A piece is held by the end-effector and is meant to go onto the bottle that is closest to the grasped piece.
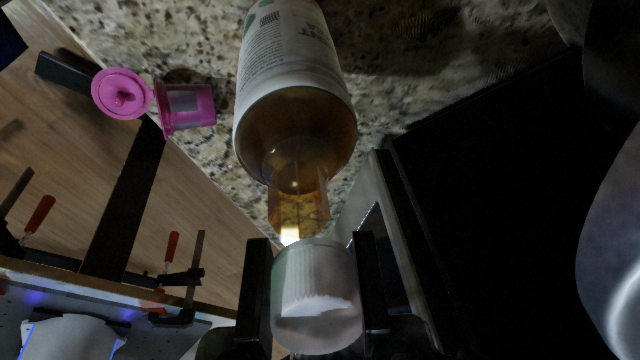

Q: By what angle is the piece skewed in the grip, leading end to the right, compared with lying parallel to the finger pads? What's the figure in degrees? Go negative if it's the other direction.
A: -4
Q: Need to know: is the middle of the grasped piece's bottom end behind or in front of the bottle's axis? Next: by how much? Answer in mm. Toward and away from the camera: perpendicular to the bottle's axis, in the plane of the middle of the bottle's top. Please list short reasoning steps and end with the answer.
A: Leading end at [313, 268], bottle at [299, 219]
Gap along the axis ≈ 24.6 mm
Pushed straight on, it lands at [307, 217]
Its miss has a component of 1.2 px toward the viewer
Scale that way ≈ 1.6 px/mm
Offset = 1.2 / 1.6 = 0.7 mm
Final answer: 0.7 mm in front
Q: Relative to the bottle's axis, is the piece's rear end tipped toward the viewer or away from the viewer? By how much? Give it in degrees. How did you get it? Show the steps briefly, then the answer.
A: If it were straight, the piece would be seen about 57° from end-on
It's seen about 48° from end-on
Its rear end leans 57 - 48 = 9° toward the viewer, so its leading end points away from the viewer
Final answer: 9° toward
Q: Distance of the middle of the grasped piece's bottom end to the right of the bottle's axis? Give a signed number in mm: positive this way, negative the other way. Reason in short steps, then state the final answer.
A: Leading end at [313, 268], bottle at [299, 219]
Gap along the axis ≈ 24.6 mm
Pushed straight on, it lands at [307, 217]
Its miss has a component of 8.1 px to the right
Scale that way ≈ 2.44 px/mm
Offset = 8.1 / 2.44 = 3.3 mm
Final answer: 3.3
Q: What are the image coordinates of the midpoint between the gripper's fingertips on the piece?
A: [313, 245]
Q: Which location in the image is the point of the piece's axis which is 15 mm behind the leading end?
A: [317, 303]
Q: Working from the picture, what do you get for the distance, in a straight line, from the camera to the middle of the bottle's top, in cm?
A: 15.3 cm
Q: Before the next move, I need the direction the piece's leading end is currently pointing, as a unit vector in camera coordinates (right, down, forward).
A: [-0.10, -0.57, 0.82]
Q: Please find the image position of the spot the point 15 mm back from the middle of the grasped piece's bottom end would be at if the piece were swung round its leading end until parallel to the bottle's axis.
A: [317, 306]
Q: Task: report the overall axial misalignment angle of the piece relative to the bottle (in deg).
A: 8
